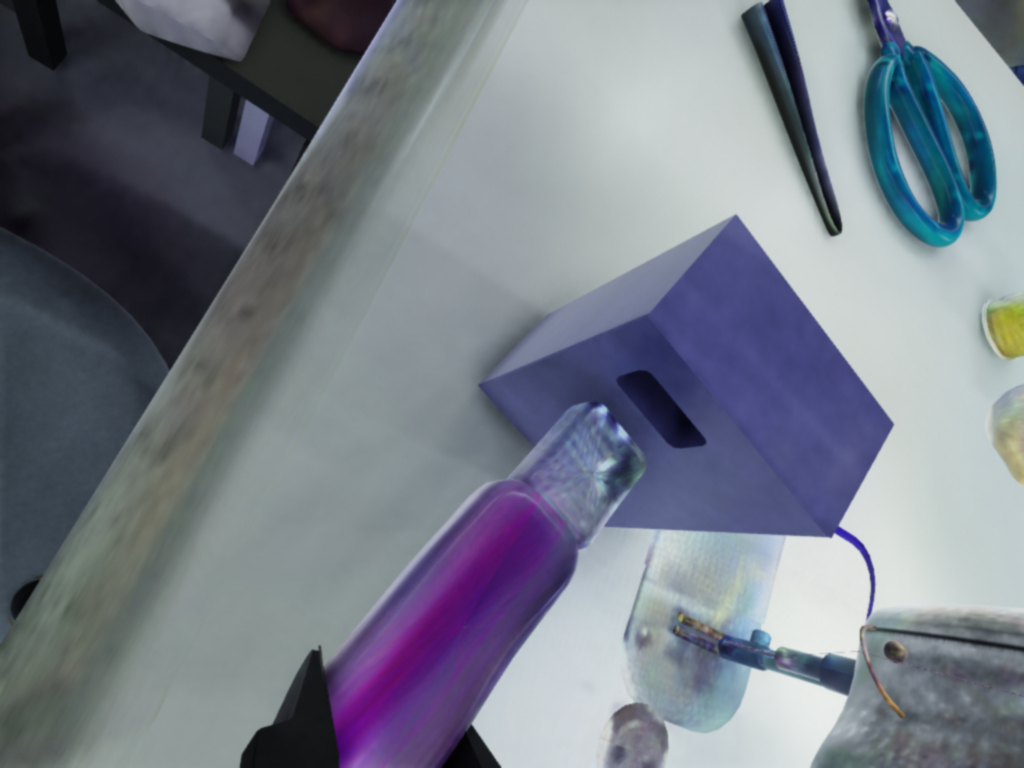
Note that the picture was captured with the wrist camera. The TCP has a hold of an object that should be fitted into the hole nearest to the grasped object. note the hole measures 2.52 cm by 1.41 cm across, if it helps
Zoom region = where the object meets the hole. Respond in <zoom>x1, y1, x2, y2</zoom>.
<zoom>360, 310, 780, 730</zoom>
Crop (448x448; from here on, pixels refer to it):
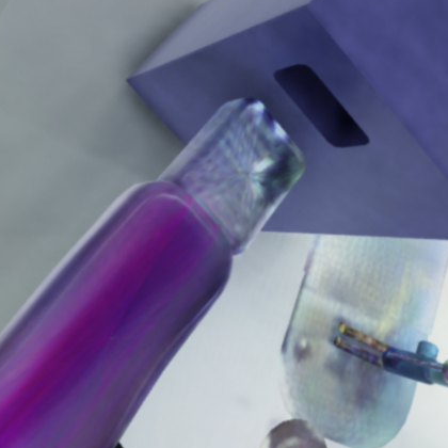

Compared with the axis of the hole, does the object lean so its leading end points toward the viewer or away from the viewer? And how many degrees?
4° away

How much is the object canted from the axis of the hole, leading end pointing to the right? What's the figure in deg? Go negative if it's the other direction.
-1

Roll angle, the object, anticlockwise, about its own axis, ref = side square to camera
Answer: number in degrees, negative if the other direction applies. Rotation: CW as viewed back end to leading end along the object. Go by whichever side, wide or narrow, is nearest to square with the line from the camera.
-23

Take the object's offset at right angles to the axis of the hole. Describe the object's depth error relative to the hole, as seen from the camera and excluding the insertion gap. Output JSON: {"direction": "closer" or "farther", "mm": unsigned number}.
{"direction": "farther", "mm": 9.1}

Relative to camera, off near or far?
Far

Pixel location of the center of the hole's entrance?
(320,107)

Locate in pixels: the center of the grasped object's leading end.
(269,128)

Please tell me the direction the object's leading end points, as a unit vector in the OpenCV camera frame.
[0.60, -0.63, 0.49]

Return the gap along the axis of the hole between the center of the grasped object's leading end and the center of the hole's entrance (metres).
0.0078

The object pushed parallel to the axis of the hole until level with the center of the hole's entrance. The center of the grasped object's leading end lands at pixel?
(287,106)

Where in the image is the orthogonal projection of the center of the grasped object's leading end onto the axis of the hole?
(302,130)
